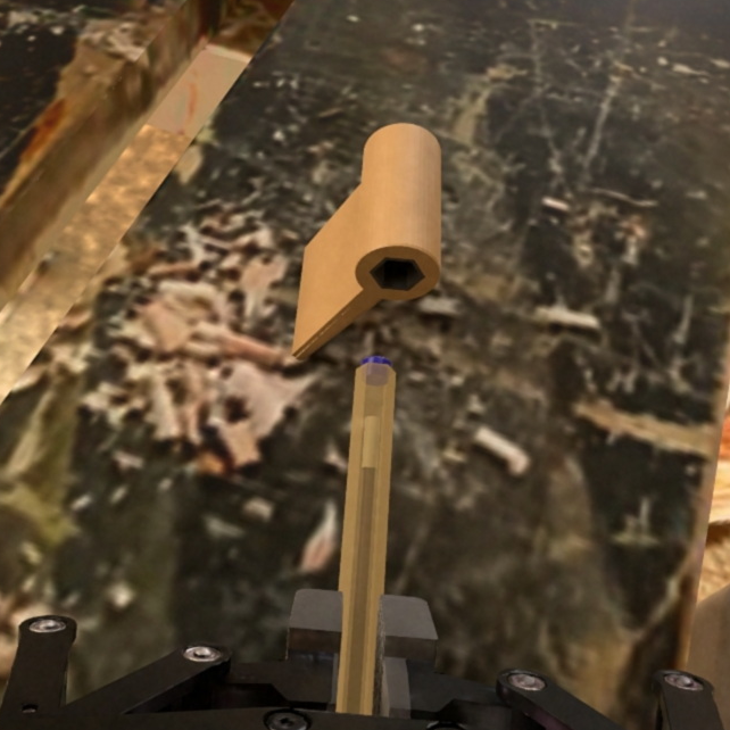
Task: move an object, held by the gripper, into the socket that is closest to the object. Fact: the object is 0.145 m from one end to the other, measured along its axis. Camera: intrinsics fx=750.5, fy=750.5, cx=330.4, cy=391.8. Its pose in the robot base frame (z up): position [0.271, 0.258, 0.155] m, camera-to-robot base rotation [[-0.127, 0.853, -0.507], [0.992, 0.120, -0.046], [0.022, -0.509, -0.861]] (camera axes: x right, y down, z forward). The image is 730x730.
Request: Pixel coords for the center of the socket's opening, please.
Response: (397, 274)

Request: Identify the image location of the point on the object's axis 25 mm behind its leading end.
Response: (368, 484)

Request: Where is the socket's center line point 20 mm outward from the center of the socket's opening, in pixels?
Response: (393, 356)

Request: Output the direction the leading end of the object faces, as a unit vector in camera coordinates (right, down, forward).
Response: [0.09, -0.91, 0.41]

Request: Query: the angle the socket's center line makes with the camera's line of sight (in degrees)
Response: 50.2

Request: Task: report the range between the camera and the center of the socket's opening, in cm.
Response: 15.4 cm

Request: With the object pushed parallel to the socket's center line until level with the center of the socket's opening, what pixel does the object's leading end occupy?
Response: (380, 287)

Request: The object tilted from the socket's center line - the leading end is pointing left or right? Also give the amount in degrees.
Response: 0.8° right

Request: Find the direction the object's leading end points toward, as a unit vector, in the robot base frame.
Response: [-0.99, -0.04, 0.11]

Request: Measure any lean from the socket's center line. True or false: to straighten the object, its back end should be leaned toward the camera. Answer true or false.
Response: true

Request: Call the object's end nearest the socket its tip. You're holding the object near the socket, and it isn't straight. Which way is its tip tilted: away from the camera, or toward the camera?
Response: toward

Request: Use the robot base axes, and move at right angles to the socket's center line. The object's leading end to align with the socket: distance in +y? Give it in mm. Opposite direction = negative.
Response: 3

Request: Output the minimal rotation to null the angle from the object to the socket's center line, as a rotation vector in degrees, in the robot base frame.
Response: [0, -7, 0]

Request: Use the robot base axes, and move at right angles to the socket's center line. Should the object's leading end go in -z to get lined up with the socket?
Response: No

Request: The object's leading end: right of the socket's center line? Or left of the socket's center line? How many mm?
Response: 3 mm left

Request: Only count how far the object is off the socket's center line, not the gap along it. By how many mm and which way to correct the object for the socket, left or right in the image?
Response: 3 mm right

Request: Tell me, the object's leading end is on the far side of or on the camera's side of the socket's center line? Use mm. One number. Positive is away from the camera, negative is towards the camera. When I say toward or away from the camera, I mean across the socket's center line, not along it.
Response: 4
